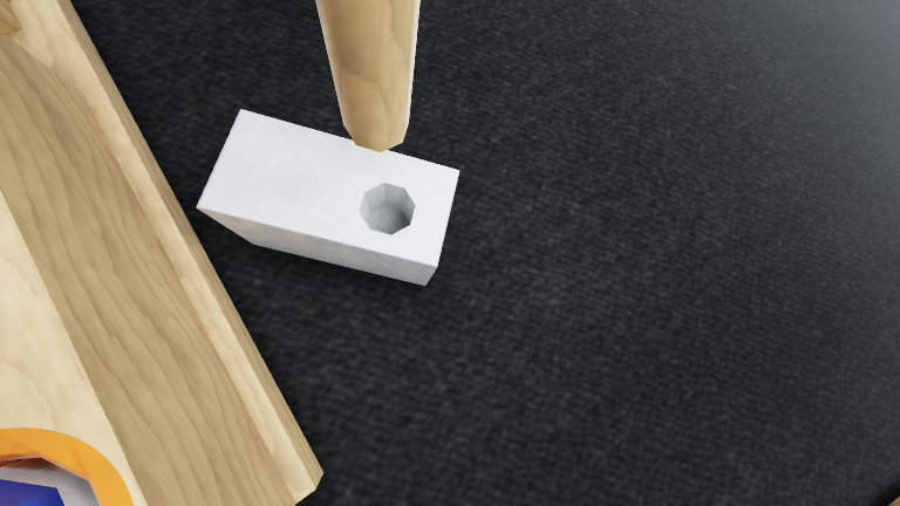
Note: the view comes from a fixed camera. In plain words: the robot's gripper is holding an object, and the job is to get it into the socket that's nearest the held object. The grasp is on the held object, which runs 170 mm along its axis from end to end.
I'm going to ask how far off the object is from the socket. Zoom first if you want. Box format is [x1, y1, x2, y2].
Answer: [240, 0, 570, 330]
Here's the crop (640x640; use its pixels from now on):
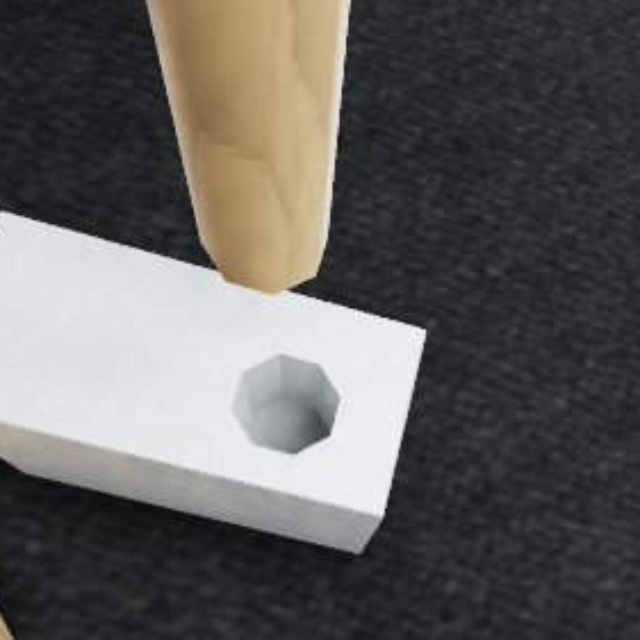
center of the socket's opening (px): (286, 403)
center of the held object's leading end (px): (265, 242)
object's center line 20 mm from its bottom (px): (253, 46)
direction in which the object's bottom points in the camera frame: [-0.17, 0.21, 0.96]
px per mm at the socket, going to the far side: 7.5
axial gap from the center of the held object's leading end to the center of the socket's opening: 27.0 mm
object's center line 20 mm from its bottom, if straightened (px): (248, 40)
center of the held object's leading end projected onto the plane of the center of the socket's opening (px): (276, 368)
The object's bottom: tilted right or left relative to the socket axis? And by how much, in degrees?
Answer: left, 1 deg
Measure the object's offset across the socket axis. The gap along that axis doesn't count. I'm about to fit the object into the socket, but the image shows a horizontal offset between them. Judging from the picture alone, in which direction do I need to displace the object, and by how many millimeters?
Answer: Right, 1.0 mm.
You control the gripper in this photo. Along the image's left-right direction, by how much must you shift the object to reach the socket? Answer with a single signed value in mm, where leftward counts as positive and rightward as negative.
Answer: -1.0 mm
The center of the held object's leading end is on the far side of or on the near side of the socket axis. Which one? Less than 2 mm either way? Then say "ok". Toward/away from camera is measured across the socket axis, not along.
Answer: far side
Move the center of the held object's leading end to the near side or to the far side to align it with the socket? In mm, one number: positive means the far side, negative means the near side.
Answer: -4.8
